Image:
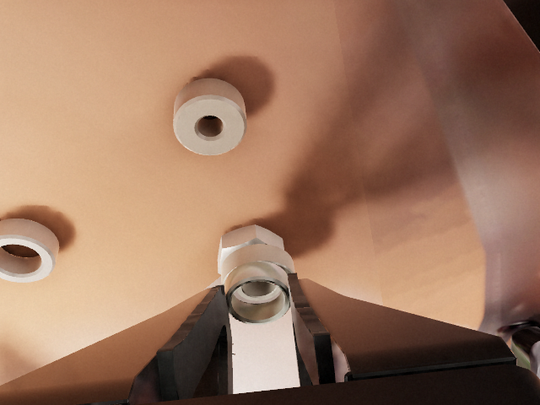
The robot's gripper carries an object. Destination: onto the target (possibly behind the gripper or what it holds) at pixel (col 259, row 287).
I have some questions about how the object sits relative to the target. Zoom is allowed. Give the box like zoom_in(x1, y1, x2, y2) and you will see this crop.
zoom_in(180, 190, 320, 330)
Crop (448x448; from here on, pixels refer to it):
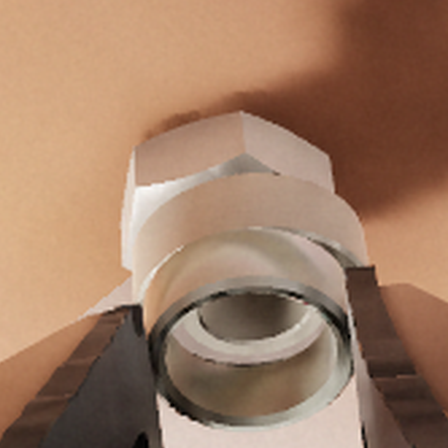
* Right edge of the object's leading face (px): (352, 293)
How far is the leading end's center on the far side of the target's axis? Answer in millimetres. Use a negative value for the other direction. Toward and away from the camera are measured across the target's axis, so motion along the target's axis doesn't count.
-8.3
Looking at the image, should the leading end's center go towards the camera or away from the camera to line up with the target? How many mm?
Away, 8.3 mm
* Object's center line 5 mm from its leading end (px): (250, 344)
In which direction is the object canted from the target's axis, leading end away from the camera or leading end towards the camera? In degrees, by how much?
Away, 8°
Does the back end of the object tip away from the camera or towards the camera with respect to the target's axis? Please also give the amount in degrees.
Towards, 8°
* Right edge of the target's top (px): (375, 299)
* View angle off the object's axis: 43°
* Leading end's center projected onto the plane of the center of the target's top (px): (243, 251)
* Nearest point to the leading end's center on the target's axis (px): (259, 361)
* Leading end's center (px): (248, 302)
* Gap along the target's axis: 5.7 mm
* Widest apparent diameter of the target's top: 239 px
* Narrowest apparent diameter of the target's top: 151 px
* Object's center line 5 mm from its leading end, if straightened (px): (252, 350)
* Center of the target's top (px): (254, 310)
